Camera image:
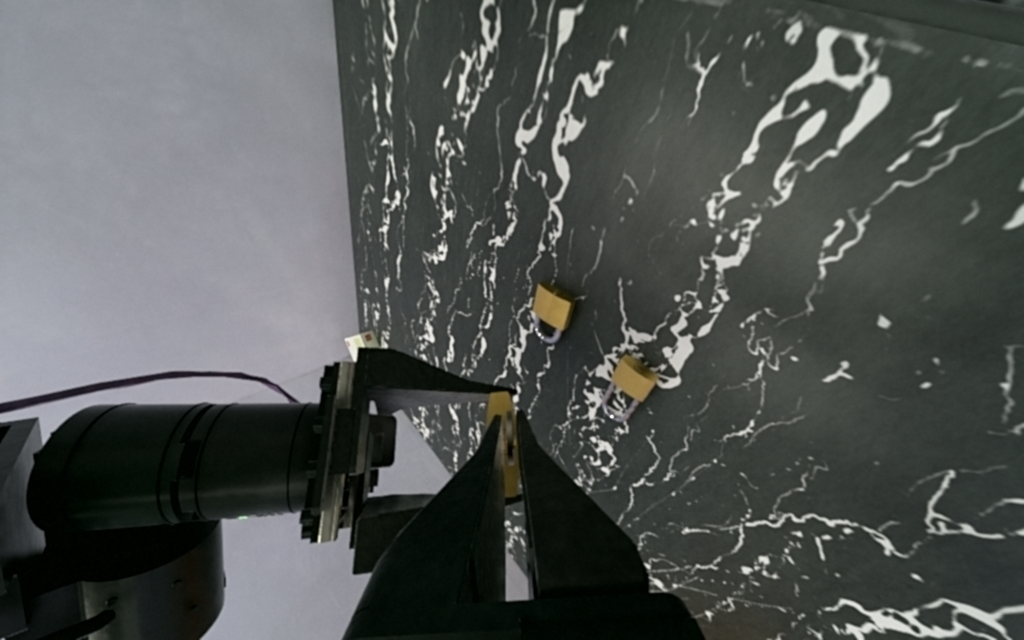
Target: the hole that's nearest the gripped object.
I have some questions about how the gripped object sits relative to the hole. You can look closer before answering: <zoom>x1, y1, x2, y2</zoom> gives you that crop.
<zoom>450, 400, 550, 500</zoom>
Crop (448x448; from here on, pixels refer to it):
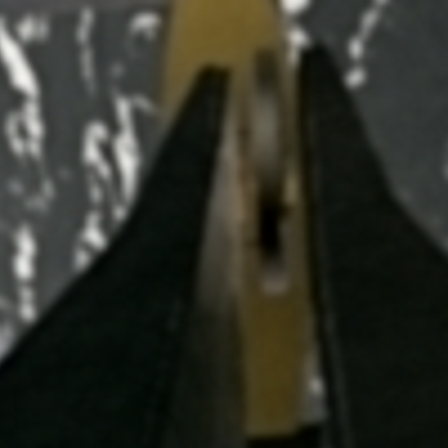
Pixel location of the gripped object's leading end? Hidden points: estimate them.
(285, 182)
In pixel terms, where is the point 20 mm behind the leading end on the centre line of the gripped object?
(277, 176)
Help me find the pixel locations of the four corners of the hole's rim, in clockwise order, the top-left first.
(222, 158), (244, 156), (249, 218), (227, 220)
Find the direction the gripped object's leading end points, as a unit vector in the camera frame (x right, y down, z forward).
[0.04, 0.35, 0.94]
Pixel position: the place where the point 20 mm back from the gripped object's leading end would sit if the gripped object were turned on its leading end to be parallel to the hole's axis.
(274, 170)
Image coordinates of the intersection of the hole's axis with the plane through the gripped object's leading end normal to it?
(233, 186)
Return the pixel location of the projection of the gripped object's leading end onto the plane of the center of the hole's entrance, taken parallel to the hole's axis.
(286, 184)
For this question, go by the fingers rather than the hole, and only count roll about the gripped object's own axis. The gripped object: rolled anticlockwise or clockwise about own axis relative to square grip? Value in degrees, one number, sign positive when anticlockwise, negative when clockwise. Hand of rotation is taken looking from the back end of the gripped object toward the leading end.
+1.1
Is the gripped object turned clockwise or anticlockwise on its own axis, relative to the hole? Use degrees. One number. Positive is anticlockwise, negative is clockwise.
-0.7
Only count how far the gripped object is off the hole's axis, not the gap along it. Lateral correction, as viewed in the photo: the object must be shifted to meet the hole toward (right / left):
Left
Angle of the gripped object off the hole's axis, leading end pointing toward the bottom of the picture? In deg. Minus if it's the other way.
-1.4
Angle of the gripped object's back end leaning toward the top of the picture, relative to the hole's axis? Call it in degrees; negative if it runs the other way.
-1.4
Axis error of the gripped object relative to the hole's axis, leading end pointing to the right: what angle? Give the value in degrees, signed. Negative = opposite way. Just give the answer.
-0.7
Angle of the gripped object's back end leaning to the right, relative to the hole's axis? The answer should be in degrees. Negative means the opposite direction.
+0.7
